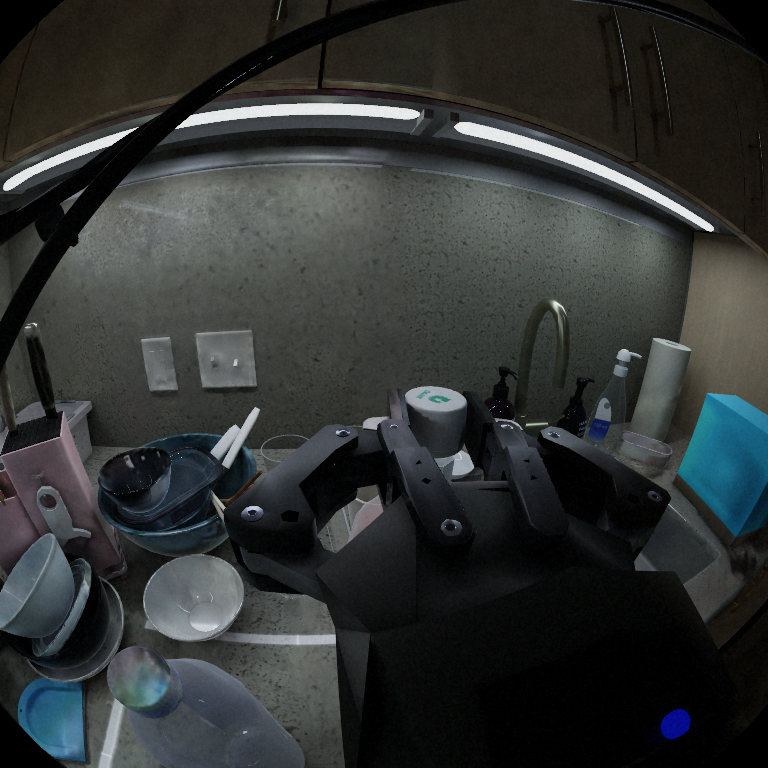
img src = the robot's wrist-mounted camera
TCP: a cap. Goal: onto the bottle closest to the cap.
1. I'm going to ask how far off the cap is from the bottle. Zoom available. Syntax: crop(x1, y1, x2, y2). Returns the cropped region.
crop(340, 360, 520, 540)
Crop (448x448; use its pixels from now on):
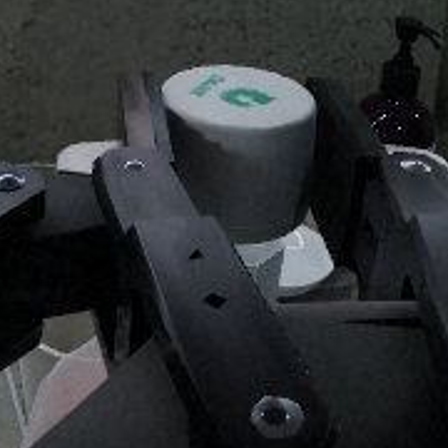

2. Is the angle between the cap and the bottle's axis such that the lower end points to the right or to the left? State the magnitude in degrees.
0 degrees

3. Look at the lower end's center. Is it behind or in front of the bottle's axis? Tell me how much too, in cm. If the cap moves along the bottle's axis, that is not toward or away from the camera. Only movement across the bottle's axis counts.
In front, 1.2 cm

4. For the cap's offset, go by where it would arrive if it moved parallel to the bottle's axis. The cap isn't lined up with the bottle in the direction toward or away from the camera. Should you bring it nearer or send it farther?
Farther

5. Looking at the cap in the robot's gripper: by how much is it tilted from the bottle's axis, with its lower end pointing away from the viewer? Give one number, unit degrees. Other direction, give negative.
1

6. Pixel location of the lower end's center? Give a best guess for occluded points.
(226, 200)

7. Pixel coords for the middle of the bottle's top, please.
(224, 234)

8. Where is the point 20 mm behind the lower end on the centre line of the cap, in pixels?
(236, 109)

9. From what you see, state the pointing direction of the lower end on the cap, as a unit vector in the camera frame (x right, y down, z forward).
[-0.04, 0.92, 0.38]

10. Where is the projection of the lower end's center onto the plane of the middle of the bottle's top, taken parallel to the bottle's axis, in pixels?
(218, 264)

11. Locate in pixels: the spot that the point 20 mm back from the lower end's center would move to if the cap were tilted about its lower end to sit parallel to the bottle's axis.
(236, 108)
